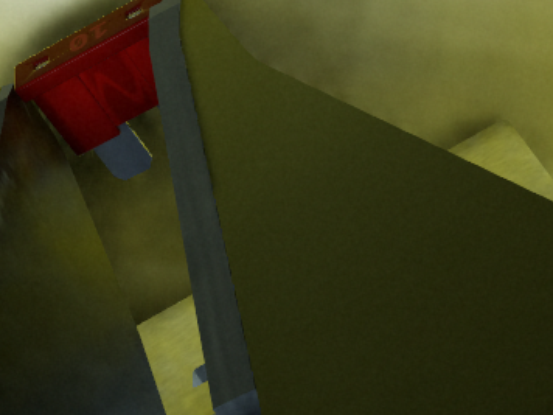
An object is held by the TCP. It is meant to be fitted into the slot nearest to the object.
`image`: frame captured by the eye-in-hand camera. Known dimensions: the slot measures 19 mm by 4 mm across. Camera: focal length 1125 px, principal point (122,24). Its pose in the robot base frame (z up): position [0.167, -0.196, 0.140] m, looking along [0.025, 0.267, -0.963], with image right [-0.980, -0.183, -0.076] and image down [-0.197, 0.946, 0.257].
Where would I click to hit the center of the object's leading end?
(172,155)
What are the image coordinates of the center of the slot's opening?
(260,342)
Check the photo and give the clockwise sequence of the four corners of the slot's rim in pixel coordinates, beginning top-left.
(192,370), (328,295), (331,313), (192,389)
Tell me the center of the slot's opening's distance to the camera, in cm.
13.8 cm
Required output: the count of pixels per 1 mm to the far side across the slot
4.0
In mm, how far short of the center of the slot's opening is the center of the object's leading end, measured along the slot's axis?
23 mm
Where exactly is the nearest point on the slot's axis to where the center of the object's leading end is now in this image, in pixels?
(150,186)
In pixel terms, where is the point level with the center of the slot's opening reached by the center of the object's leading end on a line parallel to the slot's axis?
(276,306)
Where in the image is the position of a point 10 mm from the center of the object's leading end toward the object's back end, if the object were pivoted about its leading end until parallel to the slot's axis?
(125,87)
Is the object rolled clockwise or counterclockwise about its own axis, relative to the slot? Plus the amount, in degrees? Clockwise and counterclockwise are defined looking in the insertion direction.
Clockwise, 1°
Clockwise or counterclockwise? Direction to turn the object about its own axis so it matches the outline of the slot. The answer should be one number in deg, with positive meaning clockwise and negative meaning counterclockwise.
-1
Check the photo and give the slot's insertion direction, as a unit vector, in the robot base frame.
[-0.70, 0.71, 0.00]
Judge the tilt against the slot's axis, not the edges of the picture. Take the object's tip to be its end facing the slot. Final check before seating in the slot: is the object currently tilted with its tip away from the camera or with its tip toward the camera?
It is tilted with its tip 18° away from the camera.
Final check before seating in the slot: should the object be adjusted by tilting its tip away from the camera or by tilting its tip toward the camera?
It should be adjusted by tilting its tip 18° toward the camera.
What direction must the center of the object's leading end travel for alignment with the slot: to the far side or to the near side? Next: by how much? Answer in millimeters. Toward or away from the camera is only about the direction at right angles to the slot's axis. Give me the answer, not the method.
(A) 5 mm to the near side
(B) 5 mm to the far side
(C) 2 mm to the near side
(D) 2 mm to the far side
A
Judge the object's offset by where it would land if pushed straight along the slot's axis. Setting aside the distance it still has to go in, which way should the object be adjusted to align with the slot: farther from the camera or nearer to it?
Nearer
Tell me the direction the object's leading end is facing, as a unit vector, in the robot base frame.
[-0.63, 0.72, -0.31]
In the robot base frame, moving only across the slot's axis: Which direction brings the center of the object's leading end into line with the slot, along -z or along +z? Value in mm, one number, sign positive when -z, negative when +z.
-6
